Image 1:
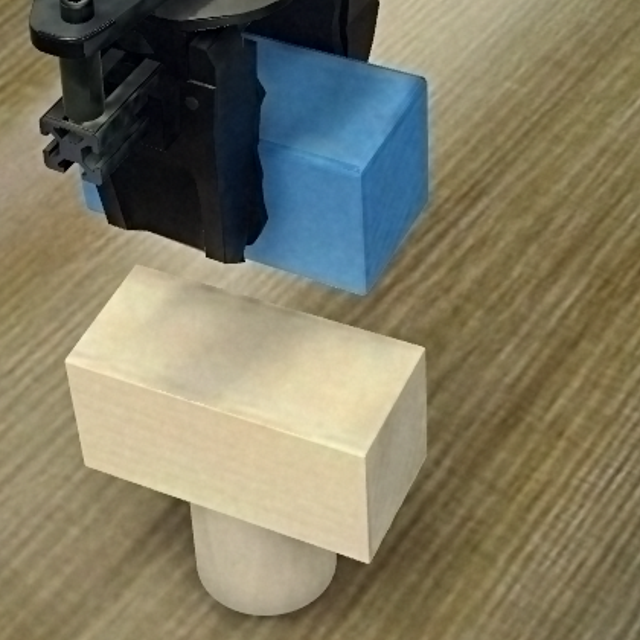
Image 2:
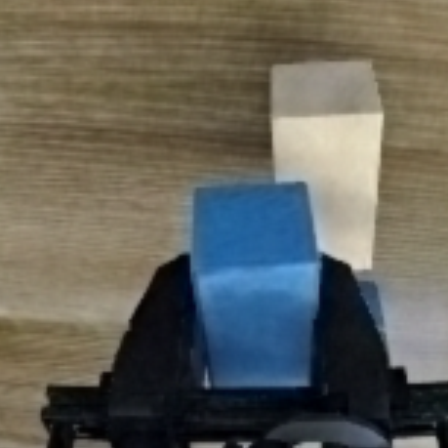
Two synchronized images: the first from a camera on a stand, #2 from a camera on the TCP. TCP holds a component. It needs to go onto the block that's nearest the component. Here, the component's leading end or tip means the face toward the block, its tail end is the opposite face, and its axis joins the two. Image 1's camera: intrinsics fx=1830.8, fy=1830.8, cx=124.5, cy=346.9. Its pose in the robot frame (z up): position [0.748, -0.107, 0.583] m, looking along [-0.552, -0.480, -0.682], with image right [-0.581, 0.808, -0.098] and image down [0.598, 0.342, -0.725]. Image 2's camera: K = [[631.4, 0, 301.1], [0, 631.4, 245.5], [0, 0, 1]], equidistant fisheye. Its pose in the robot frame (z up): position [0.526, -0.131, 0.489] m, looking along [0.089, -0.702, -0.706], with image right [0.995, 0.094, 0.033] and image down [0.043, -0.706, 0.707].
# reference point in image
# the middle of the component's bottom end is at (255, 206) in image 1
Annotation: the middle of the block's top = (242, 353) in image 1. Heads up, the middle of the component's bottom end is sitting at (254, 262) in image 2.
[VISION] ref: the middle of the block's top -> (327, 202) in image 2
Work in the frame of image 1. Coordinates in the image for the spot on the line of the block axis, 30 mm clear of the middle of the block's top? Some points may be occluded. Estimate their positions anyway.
(233, 228)

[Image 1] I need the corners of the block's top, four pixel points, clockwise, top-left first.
(135, 261), (431, 347), (364, 457), (57, 359)

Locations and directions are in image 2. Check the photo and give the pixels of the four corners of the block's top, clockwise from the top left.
(270, 116), (384, 113), (371, 272), (280, 275)

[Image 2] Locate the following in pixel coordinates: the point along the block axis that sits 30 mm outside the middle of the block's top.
(334, 278)

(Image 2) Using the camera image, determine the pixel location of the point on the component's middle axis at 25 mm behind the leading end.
(254, 333)

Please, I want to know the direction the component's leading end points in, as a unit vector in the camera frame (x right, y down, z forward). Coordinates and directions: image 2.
[-0.05, -0.71, 0.70]

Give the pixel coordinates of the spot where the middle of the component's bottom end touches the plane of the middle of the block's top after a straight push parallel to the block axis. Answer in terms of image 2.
(255, 223)

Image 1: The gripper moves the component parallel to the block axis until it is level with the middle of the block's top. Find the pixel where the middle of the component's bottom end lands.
(259, 271)

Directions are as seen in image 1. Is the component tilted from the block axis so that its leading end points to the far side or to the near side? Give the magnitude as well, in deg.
far side, 1°

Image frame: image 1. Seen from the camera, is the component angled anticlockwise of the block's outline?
No

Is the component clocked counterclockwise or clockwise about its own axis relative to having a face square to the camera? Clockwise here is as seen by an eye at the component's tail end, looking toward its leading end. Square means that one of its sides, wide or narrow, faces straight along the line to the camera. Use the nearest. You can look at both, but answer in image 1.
clockwise

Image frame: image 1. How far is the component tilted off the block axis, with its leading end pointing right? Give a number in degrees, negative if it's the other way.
1

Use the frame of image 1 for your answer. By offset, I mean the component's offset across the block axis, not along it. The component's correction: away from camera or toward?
Toward the camera.
